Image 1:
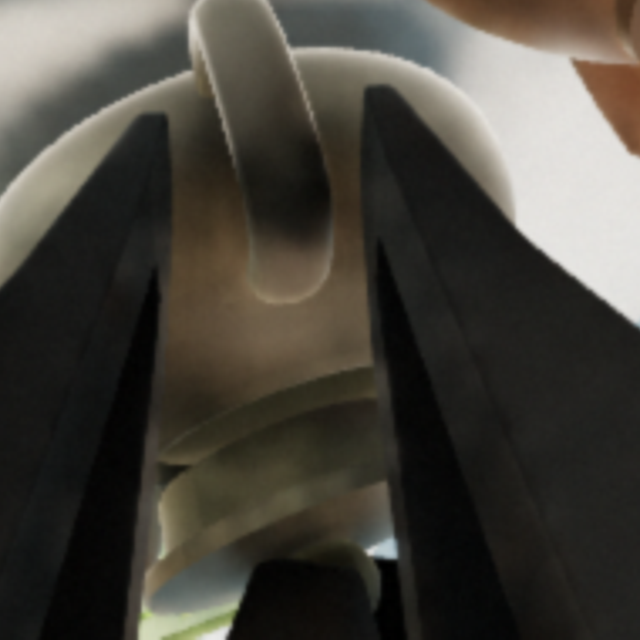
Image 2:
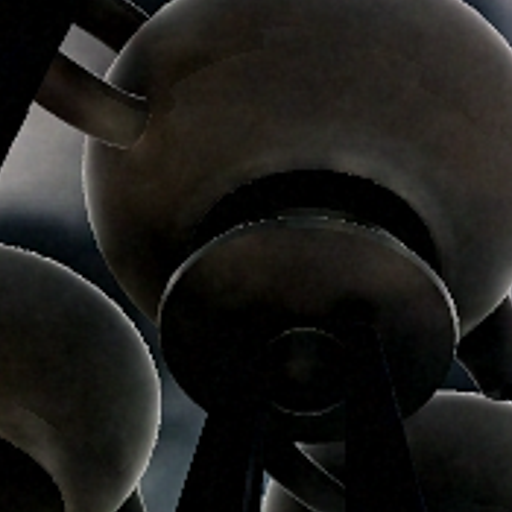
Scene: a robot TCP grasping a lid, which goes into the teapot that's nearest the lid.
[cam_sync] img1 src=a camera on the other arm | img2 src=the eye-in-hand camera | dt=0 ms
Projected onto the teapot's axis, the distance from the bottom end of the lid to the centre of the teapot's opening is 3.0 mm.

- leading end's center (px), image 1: (288, 456)
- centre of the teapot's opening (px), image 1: (296, 424)
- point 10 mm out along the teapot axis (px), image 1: (319, 505)
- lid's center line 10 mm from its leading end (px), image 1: (311, 539)
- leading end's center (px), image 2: (309, 300)
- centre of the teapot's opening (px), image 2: (310, 274)
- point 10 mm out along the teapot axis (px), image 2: (308, 318)
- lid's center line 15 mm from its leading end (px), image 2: (305, 367)
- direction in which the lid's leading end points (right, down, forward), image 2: [0.03, -0.55, 0.84]
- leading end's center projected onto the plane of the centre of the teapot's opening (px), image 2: (309, 287)
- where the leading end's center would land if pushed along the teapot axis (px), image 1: (281, 432)
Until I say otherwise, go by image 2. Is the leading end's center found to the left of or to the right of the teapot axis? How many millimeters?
0.0 mm
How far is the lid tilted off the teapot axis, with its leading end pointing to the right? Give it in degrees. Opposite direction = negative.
+0.5
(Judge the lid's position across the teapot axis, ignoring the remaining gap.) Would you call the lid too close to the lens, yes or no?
No
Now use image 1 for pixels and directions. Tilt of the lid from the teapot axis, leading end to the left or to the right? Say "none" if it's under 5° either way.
none
